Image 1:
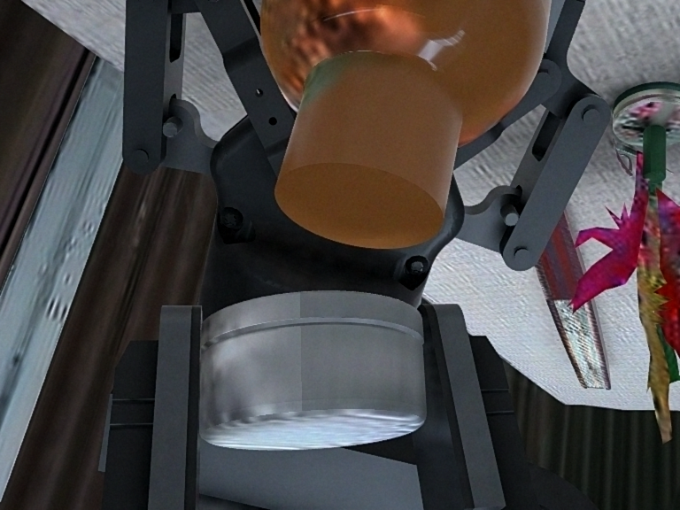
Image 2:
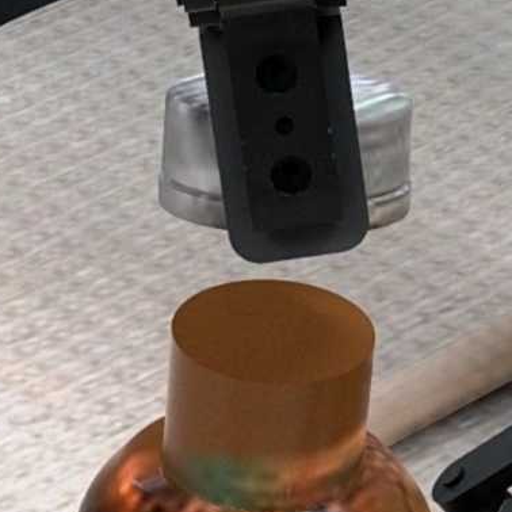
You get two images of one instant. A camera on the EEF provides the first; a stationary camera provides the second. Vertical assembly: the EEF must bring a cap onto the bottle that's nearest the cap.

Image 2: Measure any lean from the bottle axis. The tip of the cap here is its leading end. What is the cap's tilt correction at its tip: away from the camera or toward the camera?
The tip needs 15° away from the camera.
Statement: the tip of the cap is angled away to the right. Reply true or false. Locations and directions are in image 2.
true
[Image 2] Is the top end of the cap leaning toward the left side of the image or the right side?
Left side
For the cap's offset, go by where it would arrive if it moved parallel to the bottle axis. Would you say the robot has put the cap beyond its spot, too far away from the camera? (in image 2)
No
